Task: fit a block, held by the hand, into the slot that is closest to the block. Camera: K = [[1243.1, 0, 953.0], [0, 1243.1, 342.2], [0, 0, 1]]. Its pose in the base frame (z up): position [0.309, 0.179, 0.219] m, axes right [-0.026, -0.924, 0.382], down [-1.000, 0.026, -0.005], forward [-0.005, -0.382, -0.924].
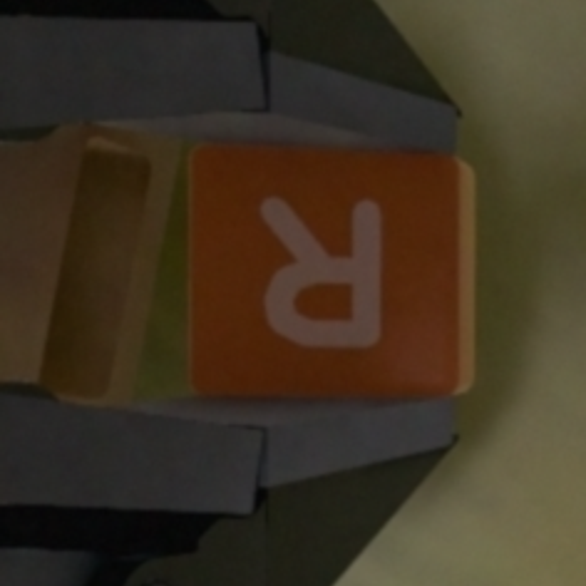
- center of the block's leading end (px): [206, 272]
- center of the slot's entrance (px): [97, 272]
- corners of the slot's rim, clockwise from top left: [87, 132], [153, 158], [106, 400], [33, 399]
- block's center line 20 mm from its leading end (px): [376, 275]
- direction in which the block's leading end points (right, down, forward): [-0.98, -0.01, -0.21]
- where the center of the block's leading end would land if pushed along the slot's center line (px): [98, 255]
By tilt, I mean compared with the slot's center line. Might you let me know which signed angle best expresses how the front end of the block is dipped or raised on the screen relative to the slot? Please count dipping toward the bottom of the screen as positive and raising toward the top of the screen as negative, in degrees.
+8°
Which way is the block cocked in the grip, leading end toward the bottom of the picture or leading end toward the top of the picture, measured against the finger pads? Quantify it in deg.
1° down
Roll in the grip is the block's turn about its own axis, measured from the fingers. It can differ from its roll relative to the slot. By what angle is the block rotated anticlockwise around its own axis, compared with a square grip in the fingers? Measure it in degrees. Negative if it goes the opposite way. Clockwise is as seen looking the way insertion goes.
-1
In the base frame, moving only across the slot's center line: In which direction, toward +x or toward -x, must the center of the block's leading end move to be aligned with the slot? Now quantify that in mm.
2.0 mm -x
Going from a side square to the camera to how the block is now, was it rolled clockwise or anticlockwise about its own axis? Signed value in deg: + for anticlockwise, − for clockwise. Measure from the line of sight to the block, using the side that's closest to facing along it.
-2
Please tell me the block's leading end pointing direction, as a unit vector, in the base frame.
[0.03, 0.98, -0.18]
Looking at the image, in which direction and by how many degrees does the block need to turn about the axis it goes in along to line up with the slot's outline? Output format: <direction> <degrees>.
clockwise 4
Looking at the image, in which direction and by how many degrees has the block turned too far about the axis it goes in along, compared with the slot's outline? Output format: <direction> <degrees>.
counterclockwise 4
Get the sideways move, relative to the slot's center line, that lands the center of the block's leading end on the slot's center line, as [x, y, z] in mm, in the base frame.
[-2.0, 0.2, -0.5]
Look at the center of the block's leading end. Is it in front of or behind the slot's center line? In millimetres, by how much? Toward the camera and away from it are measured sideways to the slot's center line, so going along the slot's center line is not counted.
0.5 mm in front
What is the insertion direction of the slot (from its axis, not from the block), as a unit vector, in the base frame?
[0.18, 0.95, -0.26]
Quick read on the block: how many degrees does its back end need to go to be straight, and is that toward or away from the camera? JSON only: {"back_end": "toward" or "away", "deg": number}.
{"back_end": "toward", "deg": 5}
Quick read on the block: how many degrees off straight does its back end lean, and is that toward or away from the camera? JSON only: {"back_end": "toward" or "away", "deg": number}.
{"back_end": "away", "deg": 5}
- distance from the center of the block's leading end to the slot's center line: 2.1 mm
